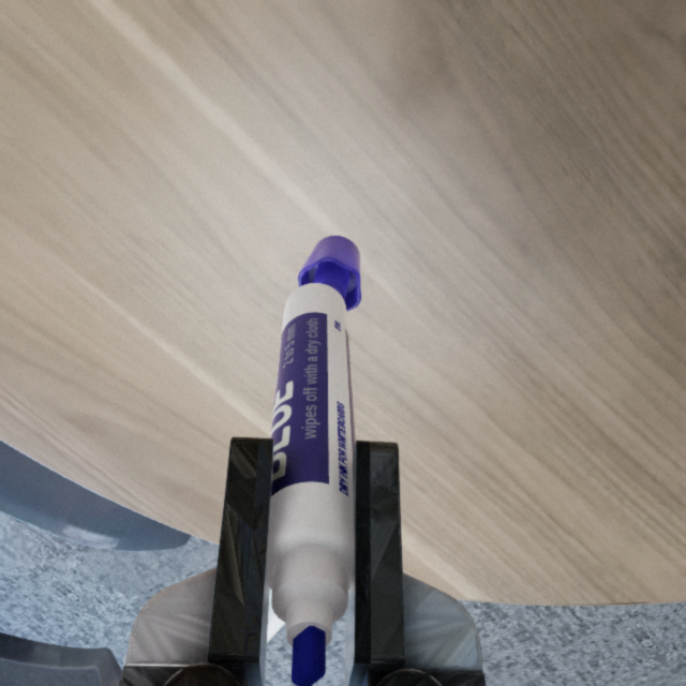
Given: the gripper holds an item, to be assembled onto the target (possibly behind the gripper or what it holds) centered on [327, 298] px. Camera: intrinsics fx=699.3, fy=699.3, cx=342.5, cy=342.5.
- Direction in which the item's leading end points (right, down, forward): [-0.02, -0.51, 0.86]
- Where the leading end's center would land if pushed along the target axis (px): (318, 298)
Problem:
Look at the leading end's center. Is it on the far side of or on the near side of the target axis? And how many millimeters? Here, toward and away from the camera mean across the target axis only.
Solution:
Far side, 0.8 mm
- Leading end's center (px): (315, 310)
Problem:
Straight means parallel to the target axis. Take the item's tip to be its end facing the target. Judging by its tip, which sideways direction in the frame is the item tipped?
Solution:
Left
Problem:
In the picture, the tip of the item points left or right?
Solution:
left
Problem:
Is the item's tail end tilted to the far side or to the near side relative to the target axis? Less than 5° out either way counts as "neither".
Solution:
neither
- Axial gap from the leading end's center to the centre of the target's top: 7.4 mm
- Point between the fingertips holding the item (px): (313, 467)
